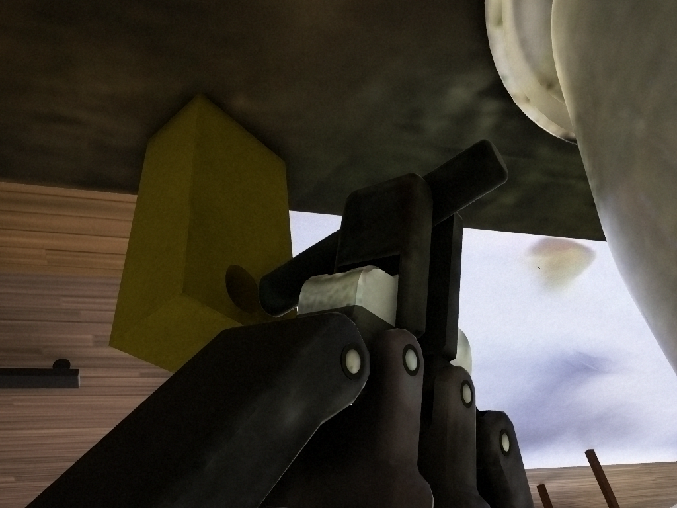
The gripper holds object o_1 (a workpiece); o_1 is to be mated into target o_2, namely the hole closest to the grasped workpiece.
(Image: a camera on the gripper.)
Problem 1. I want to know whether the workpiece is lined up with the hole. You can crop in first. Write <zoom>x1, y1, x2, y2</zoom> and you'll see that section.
<zoom>190, 220, 360, 390</zoom>
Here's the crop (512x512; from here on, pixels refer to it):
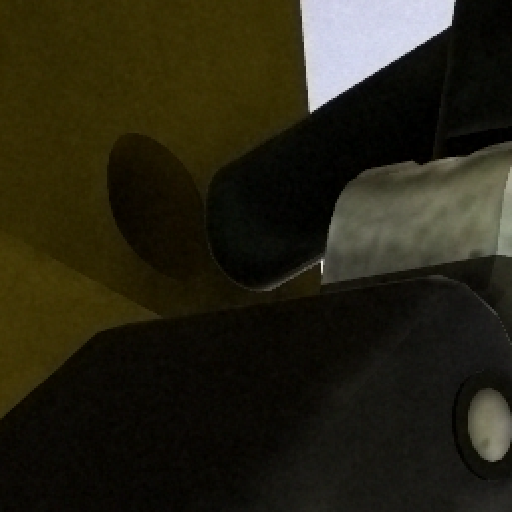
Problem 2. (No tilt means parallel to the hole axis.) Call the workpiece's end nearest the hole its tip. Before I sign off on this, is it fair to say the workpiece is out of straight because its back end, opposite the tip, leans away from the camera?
No
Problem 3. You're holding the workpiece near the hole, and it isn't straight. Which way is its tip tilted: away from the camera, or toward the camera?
away
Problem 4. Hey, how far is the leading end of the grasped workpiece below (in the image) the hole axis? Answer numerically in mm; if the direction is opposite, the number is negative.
6.1
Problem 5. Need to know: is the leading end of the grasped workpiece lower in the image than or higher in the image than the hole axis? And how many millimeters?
6.1 mm lower
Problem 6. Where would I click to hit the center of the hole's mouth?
(159, 205)
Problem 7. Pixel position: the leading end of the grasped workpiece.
(233, 235)
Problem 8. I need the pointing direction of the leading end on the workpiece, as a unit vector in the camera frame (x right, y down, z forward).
[-0.77, 0.47, 0.44]
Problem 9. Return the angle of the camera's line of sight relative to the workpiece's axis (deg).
56
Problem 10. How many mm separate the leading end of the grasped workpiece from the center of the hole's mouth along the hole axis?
4.7 mm
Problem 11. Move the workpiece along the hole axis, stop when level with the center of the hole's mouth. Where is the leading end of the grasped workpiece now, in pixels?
(197, 259)
